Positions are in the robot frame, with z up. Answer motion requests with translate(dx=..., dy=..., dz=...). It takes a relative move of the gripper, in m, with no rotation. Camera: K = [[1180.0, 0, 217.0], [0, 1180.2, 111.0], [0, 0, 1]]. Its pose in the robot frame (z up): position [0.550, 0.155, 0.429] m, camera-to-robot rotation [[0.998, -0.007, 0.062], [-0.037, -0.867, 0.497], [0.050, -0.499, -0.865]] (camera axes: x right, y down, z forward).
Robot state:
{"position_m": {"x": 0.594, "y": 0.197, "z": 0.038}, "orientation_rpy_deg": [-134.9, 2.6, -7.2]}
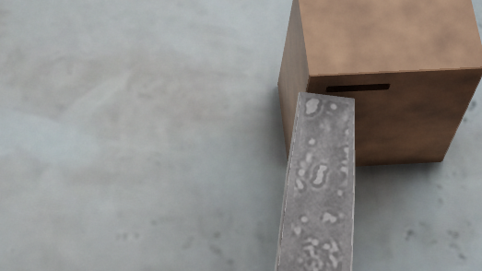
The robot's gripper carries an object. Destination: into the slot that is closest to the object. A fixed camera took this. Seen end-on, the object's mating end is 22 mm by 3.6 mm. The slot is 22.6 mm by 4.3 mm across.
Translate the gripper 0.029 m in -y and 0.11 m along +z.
translate(dx=0.000, dy=-0.029, dz=0.110)
